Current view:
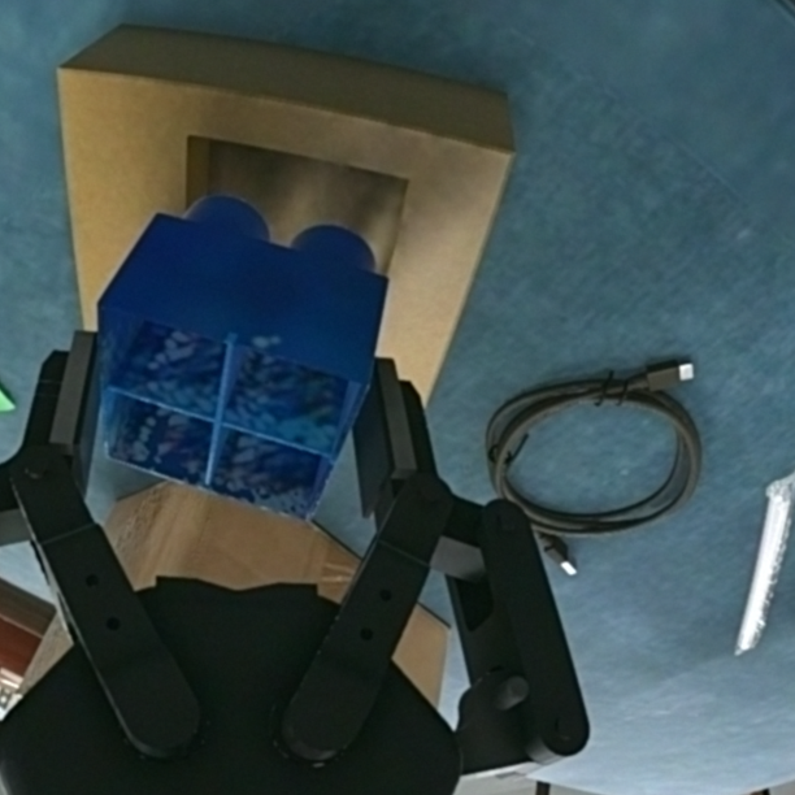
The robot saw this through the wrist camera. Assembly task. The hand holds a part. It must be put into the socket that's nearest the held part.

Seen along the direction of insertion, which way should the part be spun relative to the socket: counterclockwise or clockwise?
It should be spun counterclockwise.

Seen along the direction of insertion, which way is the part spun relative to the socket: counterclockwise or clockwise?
It's spun clockwise.

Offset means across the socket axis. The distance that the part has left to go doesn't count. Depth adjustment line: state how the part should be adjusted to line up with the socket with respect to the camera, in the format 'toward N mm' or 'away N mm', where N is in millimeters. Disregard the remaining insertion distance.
toward 6.7 mm
